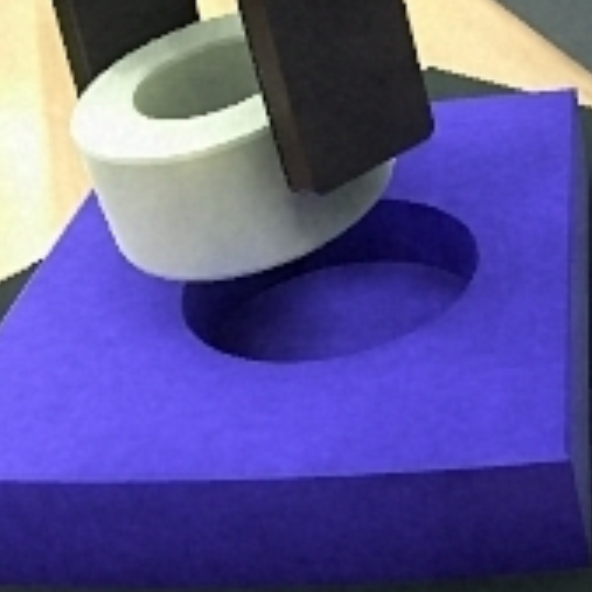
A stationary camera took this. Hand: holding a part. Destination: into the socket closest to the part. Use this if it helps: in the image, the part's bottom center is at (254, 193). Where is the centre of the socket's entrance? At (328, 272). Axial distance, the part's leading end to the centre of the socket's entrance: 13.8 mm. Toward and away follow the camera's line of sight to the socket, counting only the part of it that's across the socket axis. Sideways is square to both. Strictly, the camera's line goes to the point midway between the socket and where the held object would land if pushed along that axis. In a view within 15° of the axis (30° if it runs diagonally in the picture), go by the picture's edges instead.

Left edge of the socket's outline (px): (179, 307)
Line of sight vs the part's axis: 62°
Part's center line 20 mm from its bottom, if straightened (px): (225, 66)
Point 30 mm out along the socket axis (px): (286, 88)
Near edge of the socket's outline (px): (352, 354)
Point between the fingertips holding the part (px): (256, 157)

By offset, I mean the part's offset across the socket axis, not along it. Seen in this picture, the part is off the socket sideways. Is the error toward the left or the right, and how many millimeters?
Toward the left, 7.9 mm
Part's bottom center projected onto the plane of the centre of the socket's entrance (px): (275, 274)

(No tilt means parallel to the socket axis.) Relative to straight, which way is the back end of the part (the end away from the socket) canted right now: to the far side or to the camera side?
Camera side

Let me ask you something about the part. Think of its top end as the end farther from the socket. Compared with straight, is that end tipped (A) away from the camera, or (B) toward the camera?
B
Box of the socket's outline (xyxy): [180, 198, 479, 362]
